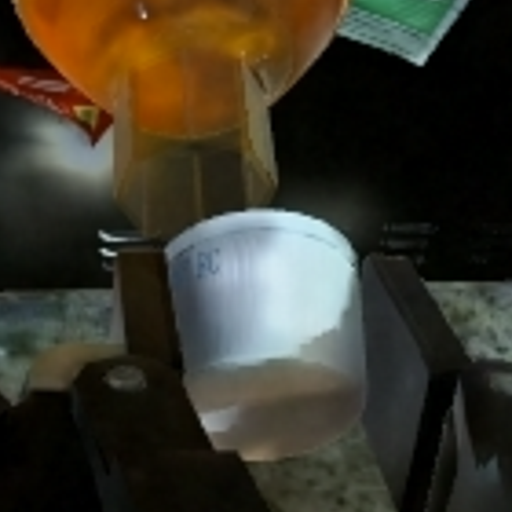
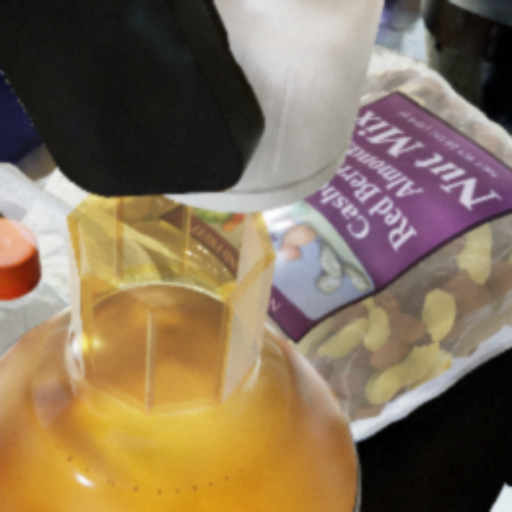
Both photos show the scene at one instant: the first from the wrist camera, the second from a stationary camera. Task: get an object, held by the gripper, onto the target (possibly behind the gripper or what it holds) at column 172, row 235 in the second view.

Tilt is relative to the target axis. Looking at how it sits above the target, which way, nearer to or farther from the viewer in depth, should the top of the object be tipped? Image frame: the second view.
Away from the viewer
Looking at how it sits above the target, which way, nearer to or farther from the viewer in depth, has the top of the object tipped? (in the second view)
Toward the viewer
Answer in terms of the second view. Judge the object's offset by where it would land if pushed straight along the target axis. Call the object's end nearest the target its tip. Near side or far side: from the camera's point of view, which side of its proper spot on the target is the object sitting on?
Far side
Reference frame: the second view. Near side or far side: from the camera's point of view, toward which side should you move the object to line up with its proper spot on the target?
Near side
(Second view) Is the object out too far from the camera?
Yes
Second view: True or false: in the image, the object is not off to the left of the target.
True
